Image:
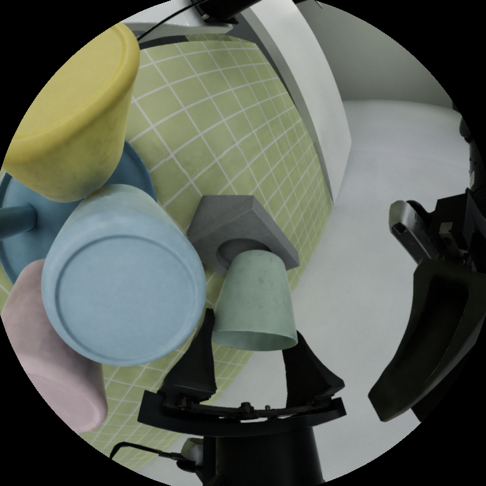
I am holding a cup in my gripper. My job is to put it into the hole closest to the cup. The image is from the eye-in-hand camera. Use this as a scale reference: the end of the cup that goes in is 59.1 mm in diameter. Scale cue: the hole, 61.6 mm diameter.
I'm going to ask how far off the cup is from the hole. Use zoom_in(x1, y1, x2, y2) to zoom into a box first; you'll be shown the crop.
zoom_in(160, 200, 340, 380)
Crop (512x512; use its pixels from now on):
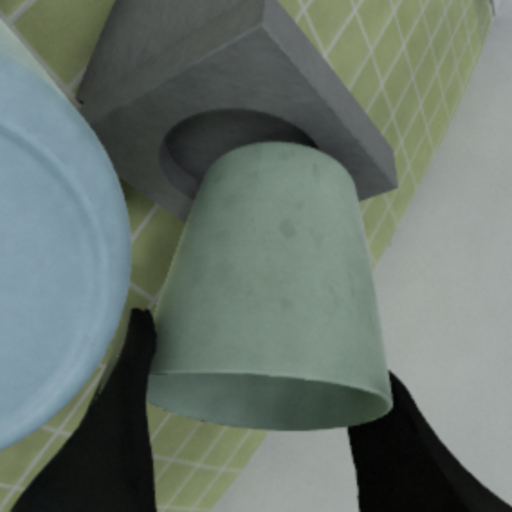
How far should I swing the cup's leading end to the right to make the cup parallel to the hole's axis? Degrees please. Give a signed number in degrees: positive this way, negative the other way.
-0.5
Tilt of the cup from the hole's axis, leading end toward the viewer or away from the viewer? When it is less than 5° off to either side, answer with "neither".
neither
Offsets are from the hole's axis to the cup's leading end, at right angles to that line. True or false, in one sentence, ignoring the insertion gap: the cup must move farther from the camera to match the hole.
False, it must not move farther from the camera.
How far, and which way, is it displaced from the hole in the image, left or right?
15 mm right
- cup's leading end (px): (278, 187)
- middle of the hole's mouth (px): (240, 167)
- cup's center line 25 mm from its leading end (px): (274, 244)
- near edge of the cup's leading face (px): (285, 138)
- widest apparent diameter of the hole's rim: 165 px
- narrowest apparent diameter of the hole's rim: 104 px
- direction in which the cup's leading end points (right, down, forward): [0.11, -0.71, 0.70]
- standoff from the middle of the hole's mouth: 4 mm
